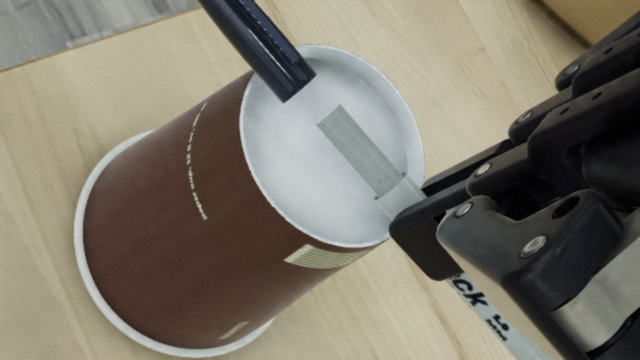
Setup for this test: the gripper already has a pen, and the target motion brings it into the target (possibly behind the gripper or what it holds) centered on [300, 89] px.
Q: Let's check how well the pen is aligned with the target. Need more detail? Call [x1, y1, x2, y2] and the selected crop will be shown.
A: [250, 30, 400, 180]
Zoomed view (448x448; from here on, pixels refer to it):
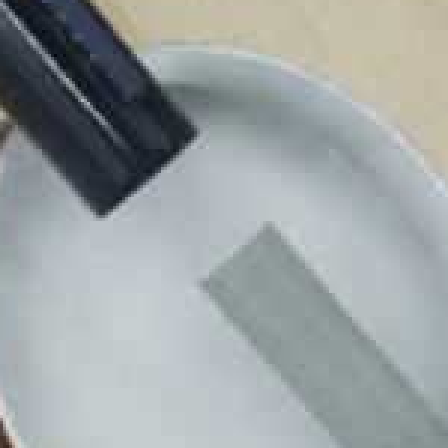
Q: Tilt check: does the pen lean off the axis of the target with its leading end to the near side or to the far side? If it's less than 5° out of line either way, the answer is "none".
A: none
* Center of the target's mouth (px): x=150, y=177
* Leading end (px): x=231, y=251
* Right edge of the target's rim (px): x=193, y=140
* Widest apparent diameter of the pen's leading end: 96 px
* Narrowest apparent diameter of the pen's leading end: 6 px
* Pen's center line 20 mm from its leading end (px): x=372, y=413
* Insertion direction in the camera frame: [-0.65, -0.75, -0.12]
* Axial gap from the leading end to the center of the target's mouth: 10 mm
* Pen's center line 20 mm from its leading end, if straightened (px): x=370, y=414
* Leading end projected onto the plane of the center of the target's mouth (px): x=159, y=168
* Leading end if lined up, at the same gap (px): x=222, y=262
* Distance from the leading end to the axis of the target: 3 mm
